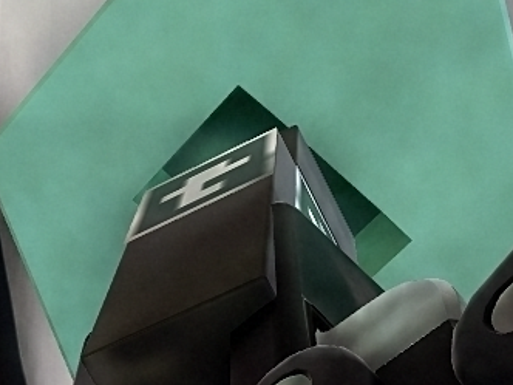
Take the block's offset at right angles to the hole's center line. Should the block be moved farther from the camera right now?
Yes

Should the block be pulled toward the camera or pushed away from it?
pushed

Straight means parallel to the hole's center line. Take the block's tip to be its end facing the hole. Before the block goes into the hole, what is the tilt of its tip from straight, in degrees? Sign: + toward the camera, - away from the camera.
-2°

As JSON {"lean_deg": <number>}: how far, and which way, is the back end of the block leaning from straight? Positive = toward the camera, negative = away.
{"lean_deg": 2}

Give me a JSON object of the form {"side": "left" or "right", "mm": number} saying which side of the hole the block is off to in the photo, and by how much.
{"side": "left", "mm": 0.8}

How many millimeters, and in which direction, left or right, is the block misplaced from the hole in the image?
0.8 mm, left

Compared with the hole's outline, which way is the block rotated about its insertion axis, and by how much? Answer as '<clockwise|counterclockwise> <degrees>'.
clockwise 21

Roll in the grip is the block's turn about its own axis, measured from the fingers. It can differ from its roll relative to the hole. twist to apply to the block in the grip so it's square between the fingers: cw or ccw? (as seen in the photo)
ccw

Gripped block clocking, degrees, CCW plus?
-14°
